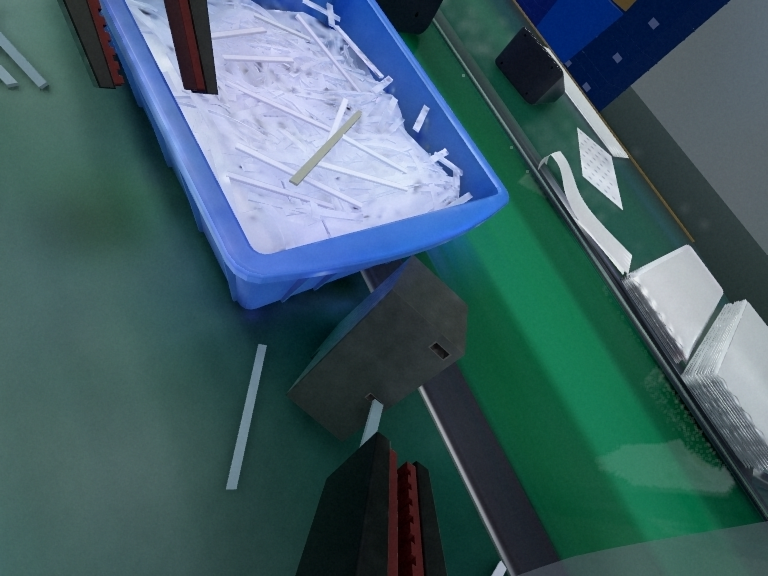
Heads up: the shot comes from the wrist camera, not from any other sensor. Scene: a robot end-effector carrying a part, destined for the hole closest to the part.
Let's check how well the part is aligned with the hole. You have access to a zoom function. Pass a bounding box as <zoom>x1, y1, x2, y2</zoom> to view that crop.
<zoom>330, 370, 430, 470</zoom>
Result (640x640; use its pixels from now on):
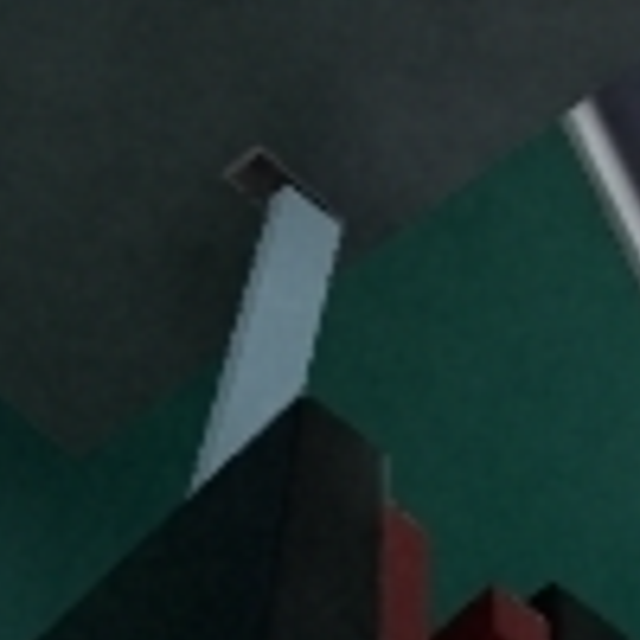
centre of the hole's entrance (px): (283, 196)
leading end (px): (307, 211)
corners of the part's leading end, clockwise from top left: (273, 195), (288, 184), (341, 226), (326, 237)
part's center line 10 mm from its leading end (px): (271, 348)
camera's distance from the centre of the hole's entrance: 12.8 cm
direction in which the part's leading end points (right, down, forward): [0.18, -0.44, 0.88]
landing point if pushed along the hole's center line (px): (308, 208)
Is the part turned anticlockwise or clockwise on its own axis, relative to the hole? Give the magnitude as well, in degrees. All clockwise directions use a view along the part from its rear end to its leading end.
Can't tell exactly from this view: probably between 15.0 degrees clockwise and 15.0 degrees anticlockwise. I'd look again from closer, or from another side.
